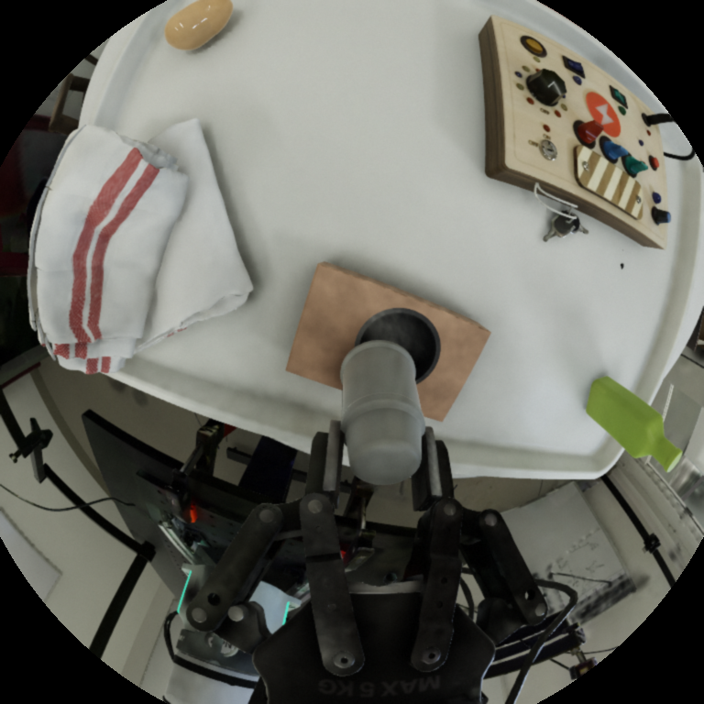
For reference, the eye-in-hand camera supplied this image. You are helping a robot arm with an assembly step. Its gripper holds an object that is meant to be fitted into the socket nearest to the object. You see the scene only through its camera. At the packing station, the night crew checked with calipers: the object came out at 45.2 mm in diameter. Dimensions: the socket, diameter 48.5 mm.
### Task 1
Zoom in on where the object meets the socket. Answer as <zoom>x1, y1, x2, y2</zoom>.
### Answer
<zoom>270, 270, 510, 510</zoom>
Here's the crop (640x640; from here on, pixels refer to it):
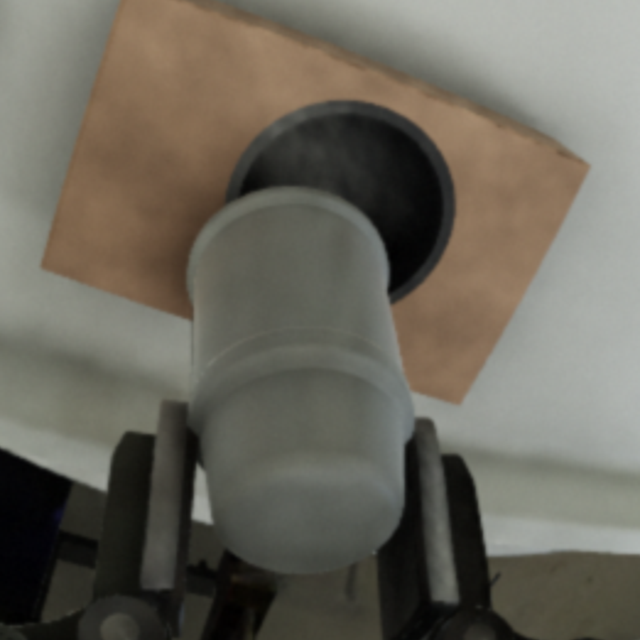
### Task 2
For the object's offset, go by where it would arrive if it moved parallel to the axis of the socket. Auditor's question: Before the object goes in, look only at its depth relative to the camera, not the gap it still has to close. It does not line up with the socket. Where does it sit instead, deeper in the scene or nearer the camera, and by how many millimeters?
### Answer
Deeper in the scene, 8.2 mm
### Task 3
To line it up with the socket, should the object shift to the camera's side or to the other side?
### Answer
the camera's side
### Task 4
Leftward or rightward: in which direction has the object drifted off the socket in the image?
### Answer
Leftward
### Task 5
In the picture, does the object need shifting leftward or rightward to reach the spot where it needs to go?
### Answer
It needs shifting rightward.
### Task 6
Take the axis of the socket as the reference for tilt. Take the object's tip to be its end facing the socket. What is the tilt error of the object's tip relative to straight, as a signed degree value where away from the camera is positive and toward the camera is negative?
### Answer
-7°
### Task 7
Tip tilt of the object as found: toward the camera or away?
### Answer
As found, the tip is tilted 7° toward the camera.
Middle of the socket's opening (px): (341, 215)
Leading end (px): (287, 274)
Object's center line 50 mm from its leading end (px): (301, 431)
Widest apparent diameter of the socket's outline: 207 px
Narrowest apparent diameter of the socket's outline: 192 px
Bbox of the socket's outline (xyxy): [237, 113, 443, 306]
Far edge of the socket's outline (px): (356, 305)
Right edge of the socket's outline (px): (442, 195)
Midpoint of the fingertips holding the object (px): (292, 426)
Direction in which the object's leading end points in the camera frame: [0.03, -0.47, 0.88]
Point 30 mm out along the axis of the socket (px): (358, 270)
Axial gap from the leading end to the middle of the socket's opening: 8.9 mm
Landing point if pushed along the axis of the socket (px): (286, 258)
